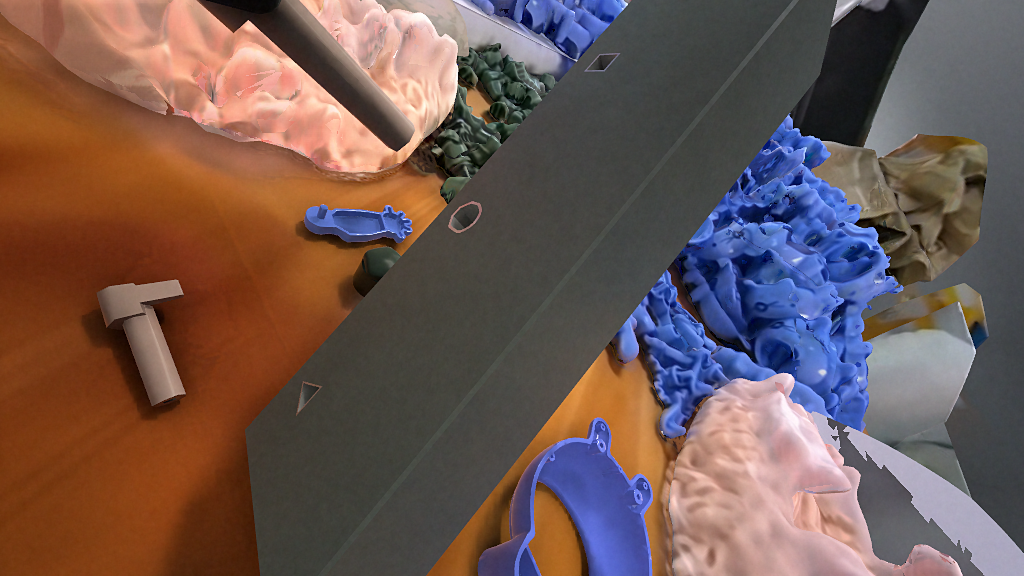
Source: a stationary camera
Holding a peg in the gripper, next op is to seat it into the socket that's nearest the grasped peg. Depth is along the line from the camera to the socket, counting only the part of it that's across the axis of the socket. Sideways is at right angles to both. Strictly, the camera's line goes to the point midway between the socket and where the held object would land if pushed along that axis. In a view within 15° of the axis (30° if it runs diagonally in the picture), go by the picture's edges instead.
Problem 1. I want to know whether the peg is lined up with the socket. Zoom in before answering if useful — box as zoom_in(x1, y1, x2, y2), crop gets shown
zoom_in(190, 0, 610, 420)
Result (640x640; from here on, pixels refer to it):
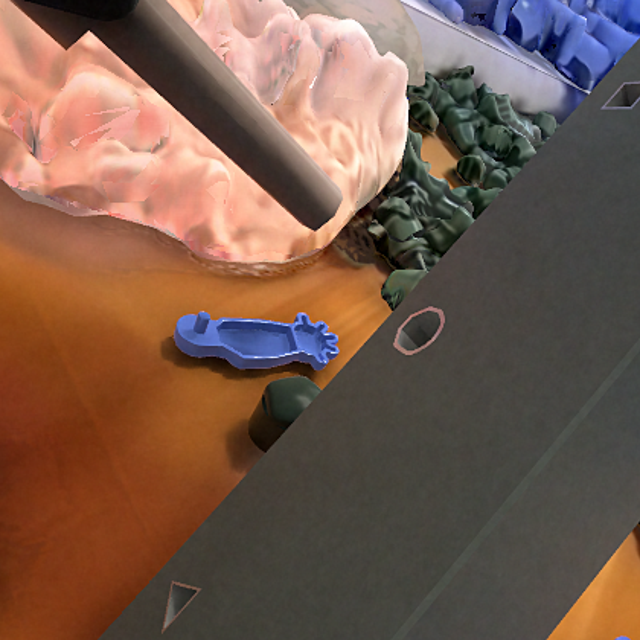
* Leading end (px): [322, 209]
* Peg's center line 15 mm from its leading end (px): [205, 93]
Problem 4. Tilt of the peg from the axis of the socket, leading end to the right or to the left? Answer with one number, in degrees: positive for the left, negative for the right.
-5
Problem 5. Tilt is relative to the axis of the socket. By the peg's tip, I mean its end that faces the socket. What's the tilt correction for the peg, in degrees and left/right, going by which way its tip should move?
5° left
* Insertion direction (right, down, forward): [0.46, 0.49, 0.74]
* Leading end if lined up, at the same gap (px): [311, 208]
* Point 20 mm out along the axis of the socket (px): [329, 228]
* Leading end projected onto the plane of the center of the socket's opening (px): [429, 334]
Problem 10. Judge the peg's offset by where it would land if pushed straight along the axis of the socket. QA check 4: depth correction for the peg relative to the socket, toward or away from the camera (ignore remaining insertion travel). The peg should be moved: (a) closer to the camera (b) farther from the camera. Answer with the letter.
b
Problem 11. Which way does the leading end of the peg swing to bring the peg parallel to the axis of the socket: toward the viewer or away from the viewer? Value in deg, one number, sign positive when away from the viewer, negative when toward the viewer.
-6
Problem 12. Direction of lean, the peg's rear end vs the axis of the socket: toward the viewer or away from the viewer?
Toward
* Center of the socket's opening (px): [418, 330]
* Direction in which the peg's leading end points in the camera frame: [0.47, 0.37, 0.80]
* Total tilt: 7°
